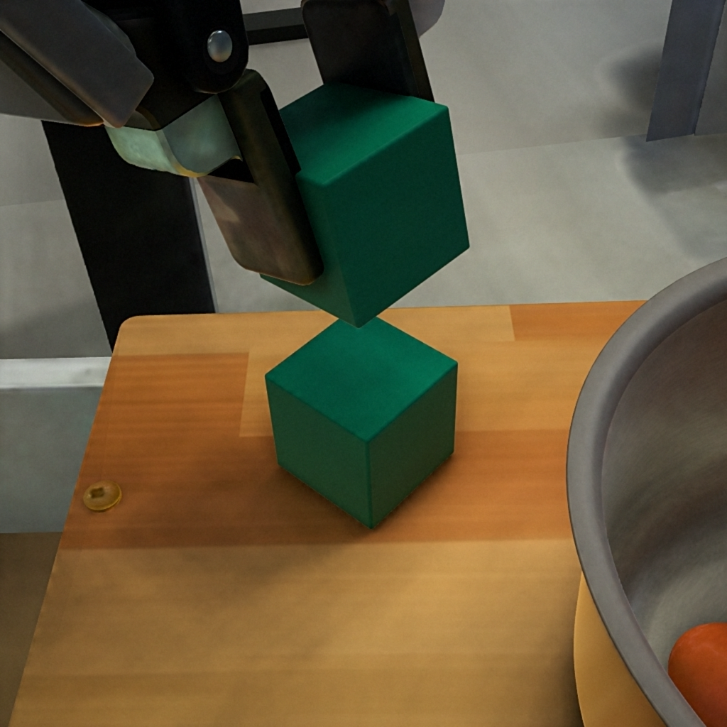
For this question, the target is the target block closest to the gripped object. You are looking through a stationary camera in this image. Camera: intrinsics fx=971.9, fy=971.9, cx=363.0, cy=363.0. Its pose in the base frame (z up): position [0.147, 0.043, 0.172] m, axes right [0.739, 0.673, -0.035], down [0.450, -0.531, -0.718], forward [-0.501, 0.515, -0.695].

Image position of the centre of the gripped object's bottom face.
(363, 263)
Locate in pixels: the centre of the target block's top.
(360, 367)
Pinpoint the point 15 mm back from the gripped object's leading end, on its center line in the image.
(347, 196)
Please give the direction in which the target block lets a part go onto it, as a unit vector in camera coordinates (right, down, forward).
[0.03, 0.72, 0.70]
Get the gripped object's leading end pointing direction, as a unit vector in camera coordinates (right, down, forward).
[0.20, 0.75, 0.63]
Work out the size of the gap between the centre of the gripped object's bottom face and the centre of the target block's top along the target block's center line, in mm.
27.1
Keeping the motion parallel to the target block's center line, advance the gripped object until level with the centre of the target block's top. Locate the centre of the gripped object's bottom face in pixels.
(368, 365)
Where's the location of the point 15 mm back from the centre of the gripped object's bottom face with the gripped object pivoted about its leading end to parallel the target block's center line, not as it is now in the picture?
(361, 198)
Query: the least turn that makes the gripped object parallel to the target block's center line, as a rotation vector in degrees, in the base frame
[-3, 10, 0]
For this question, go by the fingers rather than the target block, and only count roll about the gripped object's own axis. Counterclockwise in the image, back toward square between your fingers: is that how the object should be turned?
Yes
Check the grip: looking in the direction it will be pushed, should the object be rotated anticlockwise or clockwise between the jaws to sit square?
It should be rotated anticlockwise between the jaws.
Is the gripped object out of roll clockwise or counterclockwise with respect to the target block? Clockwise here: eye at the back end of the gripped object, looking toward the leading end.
Clockwise
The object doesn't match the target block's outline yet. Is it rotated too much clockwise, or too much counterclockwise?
It's rotated too much clockwise.
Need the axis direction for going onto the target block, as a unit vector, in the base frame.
[0.00, 0.00, -1.00]
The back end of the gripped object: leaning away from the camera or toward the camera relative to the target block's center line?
Away
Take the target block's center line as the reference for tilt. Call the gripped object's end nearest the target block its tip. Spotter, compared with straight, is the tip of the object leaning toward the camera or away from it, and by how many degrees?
Toward the camera, 4.6°
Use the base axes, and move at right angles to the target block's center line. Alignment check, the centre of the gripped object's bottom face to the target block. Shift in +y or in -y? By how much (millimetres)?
1.4 mm -y
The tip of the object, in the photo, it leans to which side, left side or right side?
right
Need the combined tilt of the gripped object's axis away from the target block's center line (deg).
10.3
